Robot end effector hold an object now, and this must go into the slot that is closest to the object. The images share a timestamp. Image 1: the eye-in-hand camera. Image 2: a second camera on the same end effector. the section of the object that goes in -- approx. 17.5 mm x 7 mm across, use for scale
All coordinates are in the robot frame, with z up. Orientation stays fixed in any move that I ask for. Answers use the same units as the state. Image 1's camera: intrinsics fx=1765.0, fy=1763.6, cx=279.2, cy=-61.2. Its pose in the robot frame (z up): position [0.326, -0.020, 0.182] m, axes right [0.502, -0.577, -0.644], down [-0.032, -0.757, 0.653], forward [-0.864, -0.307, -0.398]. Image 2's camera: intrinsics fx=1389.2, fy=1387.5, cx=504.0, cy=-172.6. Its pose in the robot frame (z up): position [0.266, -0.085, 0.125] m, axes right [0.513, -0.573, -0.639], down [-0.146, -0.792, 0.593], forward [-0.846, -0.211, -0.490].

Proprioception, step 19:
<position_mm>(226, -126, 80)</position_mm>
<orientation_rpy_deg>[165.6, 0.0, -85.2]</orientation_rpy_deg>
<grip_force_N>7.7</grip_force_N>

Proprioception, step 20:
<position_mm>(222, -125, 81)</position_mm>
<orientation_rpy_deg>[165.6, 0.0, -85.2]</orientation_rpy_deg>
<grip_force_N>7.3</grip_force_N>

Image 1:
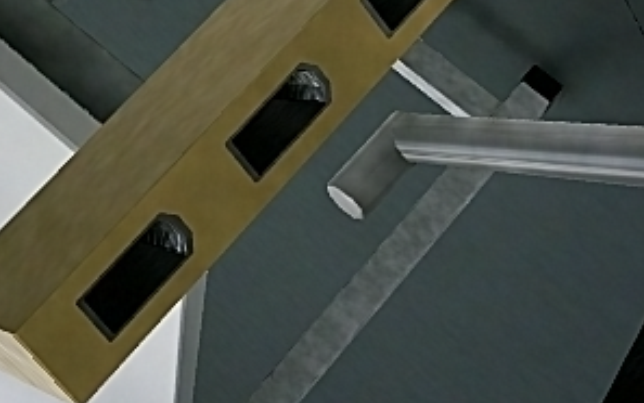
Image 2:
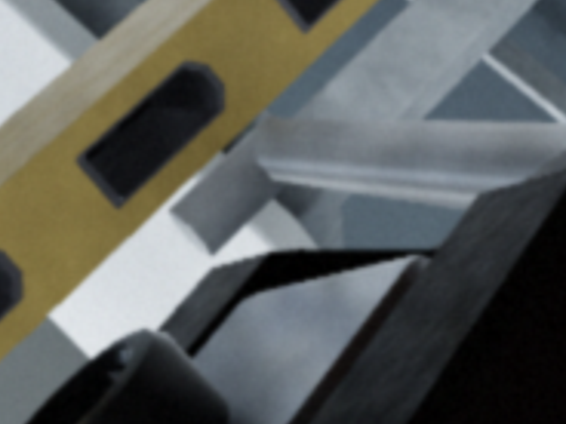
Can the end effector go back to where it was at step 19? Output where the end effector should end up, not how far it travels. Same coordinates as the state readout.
(226, -126, 80)
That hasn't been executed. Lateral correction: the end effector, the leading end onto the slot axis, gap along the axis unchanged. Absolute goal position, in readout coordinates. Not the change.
(222, -119, 80)
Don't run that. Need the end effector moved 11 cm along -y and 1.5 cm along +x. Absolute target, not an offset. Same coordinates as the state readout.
(237, -235, 81)
